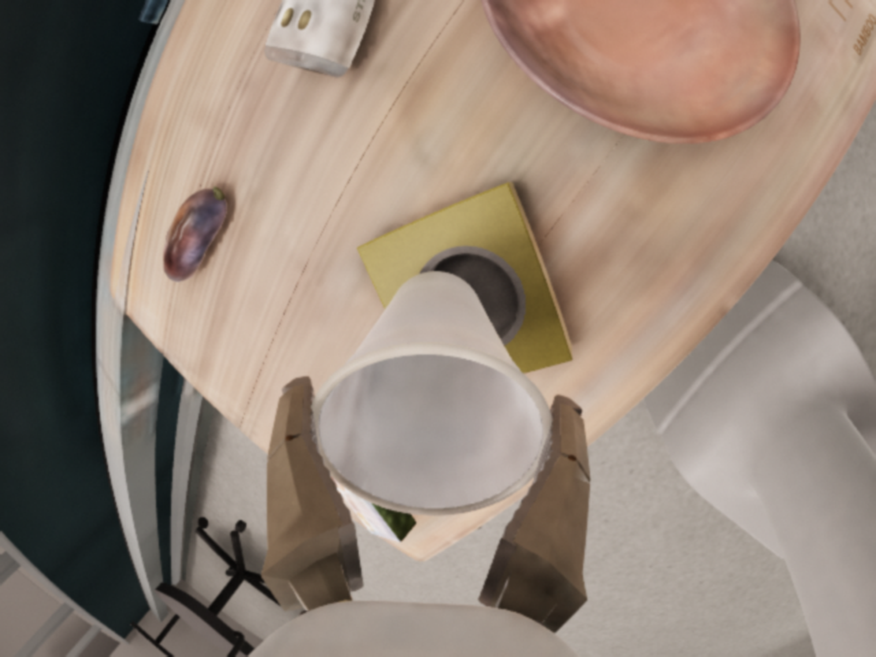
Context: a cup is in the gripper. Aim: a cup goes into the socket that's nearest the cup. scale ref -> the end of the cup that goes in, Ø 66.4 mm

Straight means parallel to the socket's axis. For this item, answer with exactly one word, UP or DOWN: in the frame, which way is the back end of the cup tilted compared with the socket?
DOWN

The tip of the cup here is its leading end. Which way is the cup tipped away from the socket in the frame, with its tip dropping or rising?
rising

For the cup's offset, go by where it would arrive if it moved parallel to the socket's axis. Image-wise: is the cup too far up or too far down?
Too far down

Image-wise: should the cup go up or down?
Up

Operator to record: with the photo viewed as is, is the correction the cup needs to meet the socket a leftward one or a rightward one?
Rightward

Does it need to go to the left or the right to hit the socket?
right

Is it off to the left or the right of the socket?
left

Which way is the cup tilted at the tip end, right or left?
Left

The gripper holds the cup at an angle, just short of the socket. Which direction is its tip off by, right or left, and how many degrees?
Left, 15 degrees
